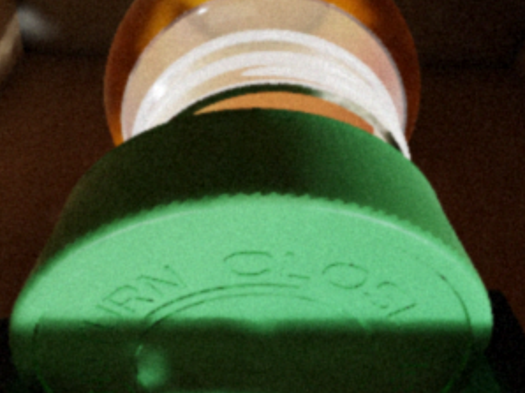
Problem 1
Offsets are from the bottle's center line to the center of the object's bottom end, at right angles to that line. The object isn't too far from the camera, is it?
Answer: No, it isn't.

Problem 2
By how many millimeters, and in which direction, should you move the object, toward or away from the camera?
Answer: 3 mm away from the camera

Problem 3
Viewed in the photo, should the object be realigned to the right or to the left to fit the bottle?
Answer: Right

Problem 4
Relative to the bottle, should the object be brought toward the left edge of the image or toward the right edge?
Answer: It should be brought toward the right edge.

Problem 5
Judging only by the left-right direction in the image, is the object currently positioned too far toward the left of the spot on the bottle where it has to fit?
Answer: Yes
